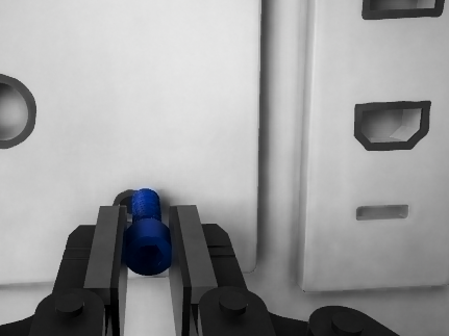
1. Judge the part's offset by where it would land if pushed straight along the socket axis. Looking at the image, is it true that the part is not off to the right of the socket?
No
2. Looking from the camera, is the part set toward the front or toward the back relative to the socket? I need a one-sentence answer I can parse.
It is set toward the front.
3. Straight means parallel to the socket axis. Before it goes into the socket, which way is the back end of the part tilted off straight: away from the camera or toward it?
The back end is tilted 16° away from the camera.
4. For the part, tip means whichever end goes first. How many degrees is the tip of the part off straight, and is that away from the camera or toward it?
16°, toward the camera
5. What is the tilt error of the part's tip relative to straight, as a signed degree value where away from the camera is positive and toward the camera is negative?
-16°
